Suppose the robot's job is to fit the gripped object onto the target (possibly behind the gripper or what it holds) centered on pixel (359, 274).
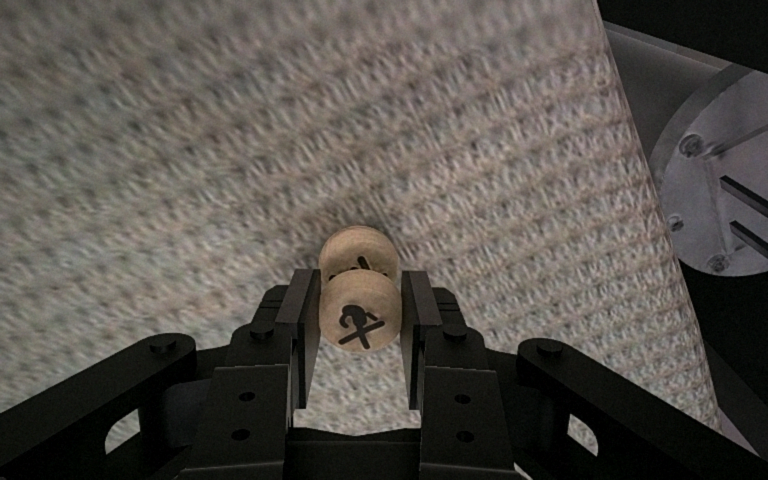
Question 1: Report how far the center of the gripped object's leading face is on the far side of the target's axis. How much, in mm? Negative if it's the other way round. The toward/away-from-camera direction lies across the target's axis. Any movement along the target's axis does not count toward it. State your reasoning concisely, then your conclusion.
Leading end at (361, 299), target at (359, 274)
Gap along the axis ≈ 8.3 mm
Pushed straight on, it lands at (359, 284)
Its miss has a component of 9.2 px away from the camera
Scale that way ≈ 2.7 px/mm
Offset = 9.2 / 2.7 = 3.4 mm
So: 3.4
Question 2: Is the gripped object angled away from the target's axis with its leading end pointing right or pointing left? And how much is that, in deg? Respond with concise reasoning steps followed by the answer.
Leading end at (361, 299)
10 mm back along its center line: (360, 322)
If it were straight, that would be at (363, 320)
The difference has a component of 3.1 px left
At about 3.56 px/mm, that's 3.1 / 3.56 = 0.9 mm
Its tail end leans asin(0.9 / 10) = 5° that way, so its leading end points right
So: right, 5°
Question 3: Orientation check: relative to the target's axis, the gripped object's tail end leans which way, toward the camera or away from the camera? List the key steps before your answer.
If it were straight, the gripped object would be seen about 36° from end-on
It's seen about 39° from end-on
Its tail end leans 39 - 36 = 3° away from the camera, so its leading end points toward the camera
So: away
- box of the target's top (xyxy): [321, 241, 397, 305]
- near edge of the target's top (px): (356, 241)
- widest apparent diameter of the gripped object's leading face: 80 px
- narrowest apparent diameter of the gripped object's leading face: 63 px
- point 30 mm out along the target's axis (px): (366, 337)
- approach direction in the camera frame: [-0.10, -0.49, 0.86]
